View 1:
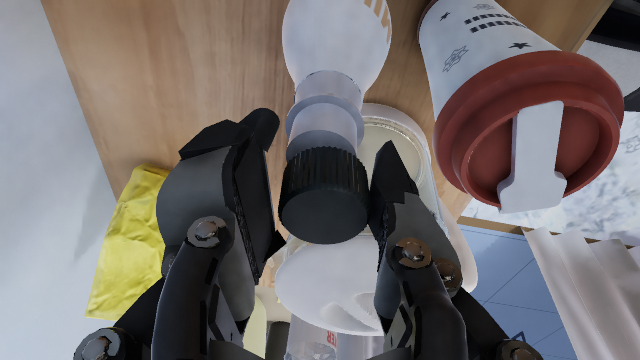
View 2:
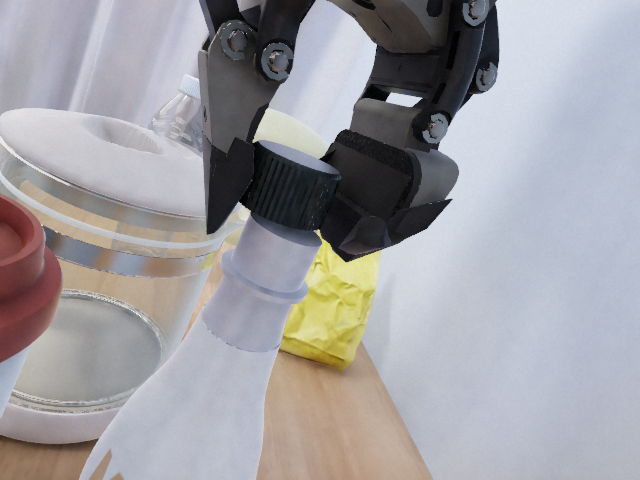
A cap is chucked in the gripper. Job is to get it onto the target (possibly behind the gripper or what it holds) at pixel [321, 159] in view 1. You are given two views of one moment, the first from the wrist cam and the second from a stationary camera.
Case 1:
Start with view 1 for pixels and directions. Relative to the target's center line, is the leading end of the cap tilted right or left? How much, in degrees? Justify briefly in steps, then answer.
Leading end at (325, 179)
10 mm back along its center line: (324, 198)
If it were straight, that would be at (323, 198)
The difference has a component of 1.6 px right
At about 2.83 px/mm, that's 1.6 / 2.83 = 0.6 mm
Its back end leans asin(0.6 / 10) = 3° that way, so its leading end points left
Answer: 3° left

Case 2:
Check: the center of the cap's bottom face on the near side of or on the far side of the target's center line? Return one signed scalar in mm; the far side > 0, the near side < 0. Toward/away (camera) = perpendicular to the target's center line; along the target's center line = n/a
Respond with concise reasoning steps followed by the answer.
View 1: leading end at (325, 179), target at (321, 159)
View 2: leading end at (279, 209), target at (287, 227)
Let g be the gap along the axis, d the offset away from view 1's camera, and s the offset to the right in view 1
s ≈ 2.4 mm
In view 1 it looks 7.1 mm out along the axis: 0.64 g + 0.76 d - 0.01 s = 7.1
In view 2 it looks 4.3 mm out along the axis: 0.96 g + 0.26 d - 0.11 s = 4.3
Solving: g = 2.9 mm, d = 7.0 mm
Answer: 7.0

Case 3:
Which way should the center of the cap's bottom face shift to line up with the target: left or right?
left

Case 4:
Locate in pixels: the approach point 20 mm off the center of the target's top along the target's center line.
(316, 198)

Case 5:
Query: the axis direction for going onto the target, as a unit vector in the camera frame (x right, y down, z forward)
[0.08, -0.69, 0.72]

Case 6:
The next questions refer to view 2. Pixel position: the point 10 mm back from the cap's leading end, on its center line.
(289, 183)

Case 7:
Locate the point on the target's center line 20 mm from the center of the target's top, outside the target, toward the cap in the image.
(311, 172)

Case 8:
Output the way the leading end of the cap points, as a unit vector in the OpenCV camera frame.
[-0.37, 0.88, 0.30]

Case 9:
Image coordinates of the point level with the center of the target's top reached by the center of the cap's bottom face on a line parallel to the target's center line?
(276, 217)

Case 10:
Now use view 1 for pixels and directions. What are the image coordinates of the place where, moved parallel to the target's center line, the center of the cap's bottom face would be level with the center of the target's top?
(325, 173)
